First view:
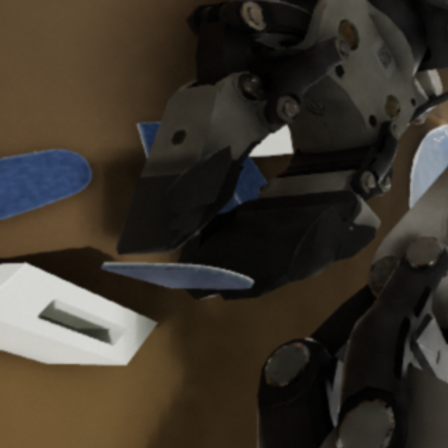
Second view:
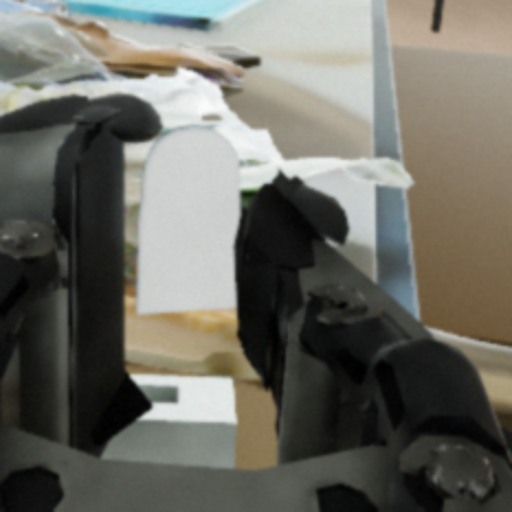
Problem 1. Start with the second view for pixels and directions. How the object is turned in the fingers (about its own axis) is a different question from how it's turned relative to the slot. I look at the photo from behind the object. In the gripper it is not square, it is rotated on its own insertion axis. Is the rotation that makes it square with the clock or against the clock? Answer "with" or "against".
with
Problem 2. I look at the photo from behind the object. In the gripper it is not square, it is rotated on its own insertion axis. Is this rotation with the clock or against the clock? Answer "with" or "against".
against
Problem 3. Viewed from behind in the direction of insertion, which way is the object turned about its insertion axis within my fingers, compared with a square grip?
Anticlockwise
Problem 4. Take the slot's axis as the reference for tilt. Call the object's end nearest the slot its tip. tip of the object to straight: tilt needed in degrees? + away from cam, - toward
+3°
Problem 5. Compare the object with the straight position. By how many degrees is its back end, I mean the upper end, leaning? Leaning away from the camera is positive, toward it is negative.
+3°
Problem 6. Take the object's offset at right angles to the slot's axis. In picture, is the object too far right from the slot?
Yes
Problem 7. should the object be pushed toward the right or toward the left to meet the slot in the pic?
toward the left
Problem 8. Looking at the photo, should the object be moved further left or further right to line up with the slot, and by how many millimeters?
Further left, 12.1 mm
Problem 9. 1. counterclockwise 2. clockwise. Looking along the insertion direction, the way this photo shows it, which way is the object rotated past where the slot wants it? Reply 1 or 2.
1
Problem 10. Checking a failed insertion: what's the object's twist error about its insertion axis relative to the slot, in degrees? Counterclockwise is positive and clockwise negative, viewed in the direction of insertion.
11°
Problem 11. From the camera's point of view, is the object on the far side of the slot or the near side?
The near side
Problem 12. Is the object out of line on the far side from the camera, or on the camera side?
On the camera side, 9.1 mm.
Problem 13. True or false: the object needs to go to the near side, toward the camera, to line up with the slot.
False
